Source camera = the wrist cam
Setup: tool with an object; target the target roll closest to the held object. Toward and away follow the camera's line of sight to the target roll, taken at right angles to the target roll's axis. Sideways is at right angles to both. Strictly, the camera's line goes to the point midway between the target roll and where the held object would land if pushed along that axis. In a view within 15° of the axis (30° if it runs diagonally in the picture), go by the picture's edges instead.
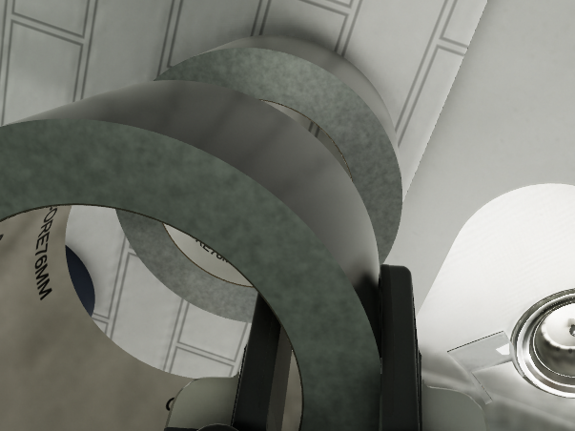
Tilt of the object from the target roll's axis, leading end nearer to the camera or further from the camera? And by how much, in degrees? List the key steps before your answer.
If it were straight, the object would be seen about 36° from end-on
It's seen about 34° from end-on
Its tail end leans 36 - 34 = 2° nearer to the camera, so its leading end points further from the camera
Answer: further, 2 degrees

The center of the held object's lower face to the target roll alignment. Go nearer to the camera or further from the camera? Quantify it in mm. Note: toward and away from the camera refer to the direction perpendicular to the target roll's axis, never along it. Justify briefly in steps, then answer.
Leading end at [192, 268], target roll at [252, 199]
Gap along the axis ≈ 52.1 mm
Pushed straight on, it lands at [237, 200]
Its miss has a component of 8.7 px further from the camera
Scale that way ≈ 2.35 px/mm
Offset = 8.7 / 2.35 = 3.7 mm
Answer: nearer, 3.7 mm

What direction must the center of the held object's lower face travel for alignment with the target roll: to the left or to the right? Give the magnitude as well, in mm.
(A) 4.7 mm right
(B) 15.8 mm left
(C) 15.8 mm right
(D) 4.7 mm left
A

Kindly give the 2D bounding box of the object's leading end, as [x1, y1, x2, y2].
[14, 79, 379, 419]

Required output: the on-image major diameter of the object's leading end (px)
379 px

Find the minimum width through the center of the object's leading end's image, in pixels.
324 px

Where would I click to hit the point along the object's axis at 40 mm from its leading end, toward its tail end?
[132, 356]
